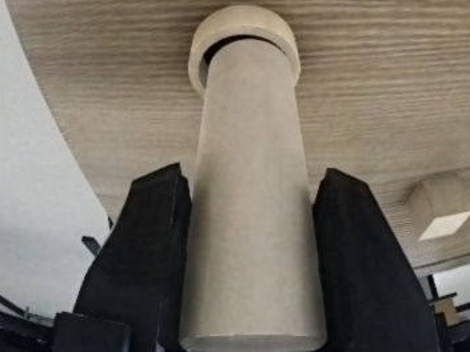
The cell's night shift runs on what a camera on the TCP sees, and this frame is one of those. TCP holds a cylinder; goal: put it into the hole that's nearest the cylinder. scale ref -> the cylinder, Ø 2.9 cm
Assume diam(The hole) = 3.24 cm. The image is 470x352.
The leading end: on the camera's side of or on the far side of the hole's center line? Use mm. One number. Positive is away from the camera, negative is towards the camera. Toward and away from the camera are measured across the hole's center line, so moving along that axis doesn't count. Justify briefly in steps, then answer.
Leading end at (249, 73), hole at (244, 73)
Gap along the axis ≈ 2.8 mm
Pushed straight in, it lands at (249, 68)
Its miss has a component of 4.1 px towards the camera
Scale that way ≈ 2.17 px/mm
Offset = 4.1 / 2.17 = 1.9 mm
Final answer: -1.9
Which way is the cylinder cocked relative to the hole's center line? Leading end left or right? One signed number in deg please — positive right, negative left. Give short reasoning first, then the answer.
Leading end at (249, 73)
50 mm back along its center line: (251, 192)
If it were straight, that would be at (253, 195)
The difference has a component of 2.8 px left
At about 3.97 px/mm, that's 2.8 / 3.97 = 0.7 mm
Its rear end leans asin(0.7 / 50) = 1° that way, so its leading end points right
Final answer: 1
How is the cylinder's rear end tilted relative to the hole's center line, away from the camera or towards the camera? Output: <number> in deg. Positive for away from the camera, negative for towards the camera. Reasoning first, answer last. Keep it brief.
Leading end at (249, 73)
50 mm back along its center line: (251, 192)
If it were straight, that would be at (253, 195)
The difference has a component of 2.7 px towards the camera
At about 2.07 px/mm, that's 2.7 / 2.07 = 1.3 mm
Its rear end leans asin(1.3 / 50) = 1° that way, so its leading end points away from the camera
Final answer: -1
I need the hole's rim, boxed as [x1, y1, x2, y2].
[199, 35, 289, 105]
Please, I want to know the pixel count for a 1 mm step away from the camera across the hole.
2.2
